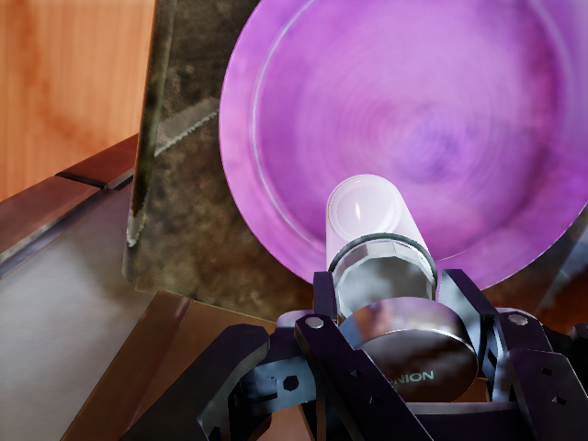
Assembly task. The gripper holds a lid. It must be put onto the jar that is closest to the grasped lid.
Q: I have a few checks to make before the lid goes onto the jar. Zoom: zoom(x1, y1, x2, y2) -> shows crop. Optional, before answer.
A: zoom(300, 180, 540, 420)
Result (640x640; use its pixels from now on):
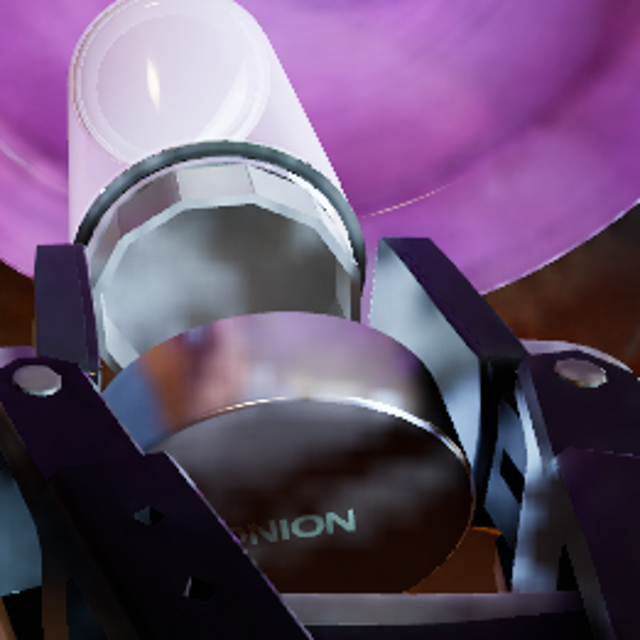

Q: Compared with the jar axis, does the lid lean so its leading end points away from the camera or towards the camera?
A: Towards

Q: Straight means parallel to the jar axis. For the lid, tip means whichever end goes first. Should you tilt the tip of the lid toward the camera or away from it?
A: away

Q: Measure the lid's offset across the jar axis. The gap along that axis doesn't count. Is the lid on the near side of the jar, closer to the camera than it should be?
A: No

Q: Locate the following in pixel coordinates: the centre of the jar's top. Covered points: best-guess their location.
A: (226, 313)

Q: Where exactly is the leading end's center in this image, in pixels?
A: (261, 437)

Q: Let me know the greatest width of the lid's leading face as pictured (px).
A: 359

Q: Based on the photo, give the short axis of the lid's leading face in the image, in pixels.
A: 229

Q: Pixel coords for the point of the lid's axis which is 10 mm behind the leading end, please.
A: (278, 507)

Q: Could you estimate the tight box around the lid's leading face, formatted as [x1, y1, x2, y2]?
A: [85, 311, 441, 543]

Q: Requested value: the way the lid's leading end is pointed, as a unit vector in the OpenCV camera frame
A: [0.00, -0.57, 0.82]

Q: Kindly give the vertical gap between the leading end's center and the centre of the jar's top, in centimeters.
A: 2.11

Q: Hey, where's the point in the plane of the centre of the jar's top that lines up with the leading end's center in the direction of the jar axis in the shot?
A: (237, 338)

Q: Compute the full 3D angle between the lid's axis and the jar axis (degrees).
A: 12
